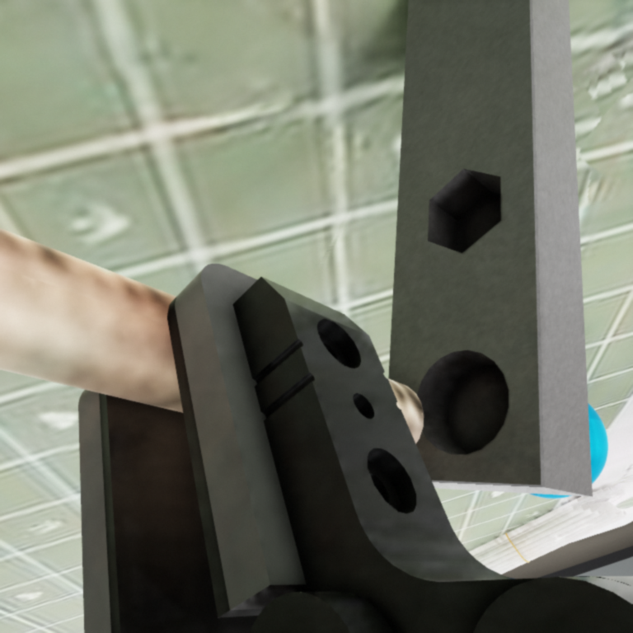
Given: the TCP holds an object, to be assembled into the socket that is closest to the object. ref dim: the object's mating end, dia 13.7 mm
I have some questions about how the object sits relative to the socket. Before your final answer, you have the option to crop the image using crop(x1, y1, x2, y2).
crop(260, 290, 540, 570)
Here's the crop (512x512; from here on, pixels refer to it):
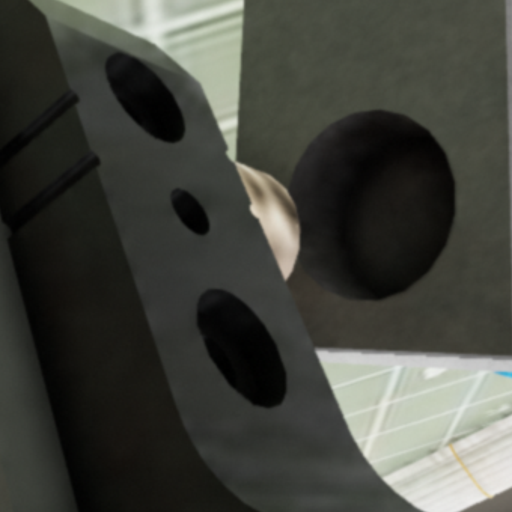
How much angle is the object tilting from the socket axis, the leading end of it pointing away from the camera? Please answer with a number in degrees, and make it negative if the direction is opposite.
0.2
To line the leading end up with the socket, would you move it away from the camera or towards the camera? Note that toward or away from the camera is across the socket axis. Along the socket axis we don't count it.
towards
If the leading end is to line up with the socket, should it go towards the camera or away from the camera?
towards
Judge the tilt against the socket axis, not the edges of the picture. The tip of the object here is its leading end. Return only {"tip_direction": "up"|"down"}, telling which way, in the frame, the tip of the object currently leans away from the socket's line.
{"tip_direction": "down"}
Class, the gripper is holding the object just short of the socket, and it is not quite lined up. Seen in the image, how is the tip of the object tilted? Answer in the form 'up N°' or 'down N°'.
down 1.7°
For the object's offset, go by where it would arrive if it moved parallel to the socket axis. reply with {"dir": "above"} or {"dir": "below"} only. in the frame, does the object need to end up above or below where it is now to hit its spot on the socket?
{"dir": "above"}
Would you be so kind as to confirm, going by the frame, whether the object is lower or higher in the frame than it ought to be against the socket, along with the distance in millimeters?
Lower, 7 mm
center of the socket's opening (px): [365, 203]
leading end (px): [244, 240]
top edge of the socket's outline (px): [390, 110]
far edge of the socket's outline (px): [289, 182]
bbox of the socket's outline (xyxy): [286, 109, 455, 300]
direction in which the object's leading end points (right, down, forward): [0.68, 0.30, 0.67]
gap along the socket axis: 6 mm
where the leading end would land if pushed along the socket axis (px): [281, 250]
